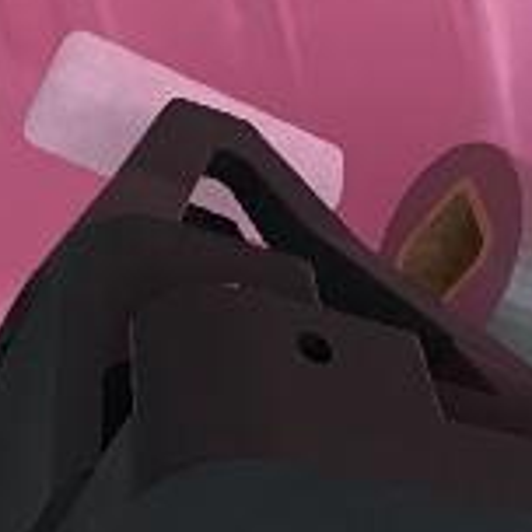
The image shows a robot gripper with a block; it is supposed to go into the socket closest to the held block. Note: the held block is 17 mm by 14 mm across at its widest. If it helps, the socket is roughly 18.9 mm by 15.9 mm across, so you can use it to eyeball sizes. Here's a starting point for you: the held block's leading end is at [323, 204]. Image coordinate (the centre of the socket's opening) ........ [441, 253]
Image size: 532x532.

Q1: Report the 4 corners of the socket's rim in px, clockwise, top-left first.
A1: [463, 184], [487, 248], [418, 324], [400, 257]
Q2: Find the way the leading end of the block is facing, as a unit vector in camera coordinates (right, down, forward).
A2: [0.88, 0.43, 0.22]
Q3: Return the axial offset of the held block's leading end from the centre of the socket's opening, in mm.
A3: 21 mm
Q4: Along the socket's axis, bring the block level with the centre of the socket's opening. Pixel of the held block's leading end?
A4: [424, 248]
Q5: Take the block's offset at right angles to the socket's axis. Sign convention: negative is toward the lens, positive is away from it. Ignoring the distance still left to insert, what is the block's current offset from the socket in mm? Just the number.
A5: 5
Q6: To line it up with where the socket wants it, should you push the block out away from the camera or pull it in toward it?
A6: Pull in
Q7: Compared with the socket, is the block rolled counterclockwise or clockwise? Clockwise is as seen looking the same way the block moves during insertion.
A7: clockwise
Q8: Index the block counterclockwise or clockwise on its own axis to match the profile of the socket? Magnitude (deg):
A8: counterclockwise, 6.9°
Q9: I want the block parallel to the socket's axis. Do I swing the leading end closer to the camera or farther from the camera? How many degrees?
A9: farther, 9.2°
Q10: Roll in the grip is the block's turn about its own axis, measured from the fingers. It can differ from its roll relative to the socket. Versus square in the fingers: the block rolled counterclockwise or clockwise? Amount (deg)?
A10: clockwise, 7.4°
